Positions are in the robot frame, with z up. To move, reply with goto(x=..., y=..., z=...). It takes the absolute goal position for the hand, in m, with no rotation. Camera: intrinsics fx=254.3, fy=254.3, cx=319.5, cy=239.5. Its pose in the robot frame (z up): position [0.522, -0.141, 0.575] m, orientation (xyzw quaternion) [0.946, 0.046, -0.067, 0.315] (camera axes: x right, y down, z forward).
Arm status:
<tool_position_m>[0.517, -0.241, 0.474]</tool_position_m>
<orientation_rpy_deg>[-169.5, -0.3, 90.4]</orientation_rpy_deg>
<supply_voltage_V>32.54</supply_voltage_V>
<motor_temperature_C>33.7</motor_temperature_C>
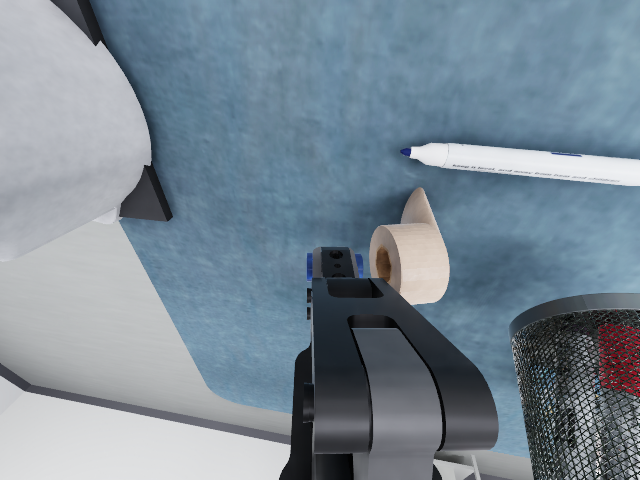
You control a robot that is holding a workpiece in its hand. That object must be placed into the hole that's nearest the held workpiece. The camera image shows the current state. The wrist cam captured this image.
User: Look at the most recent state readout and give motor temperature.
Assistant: 33.7 C
